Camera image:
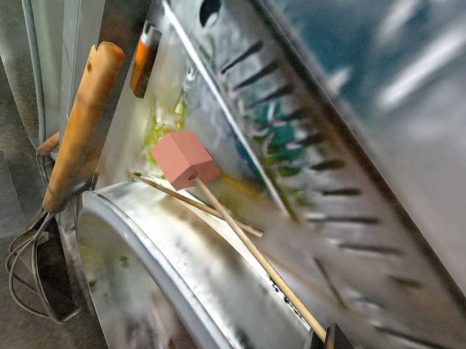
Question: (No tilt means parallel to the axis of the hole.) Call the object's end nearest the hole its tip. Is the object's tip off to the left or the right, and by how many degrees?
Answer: The left, 5.5°
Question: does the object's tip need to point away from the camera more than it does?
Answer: yes
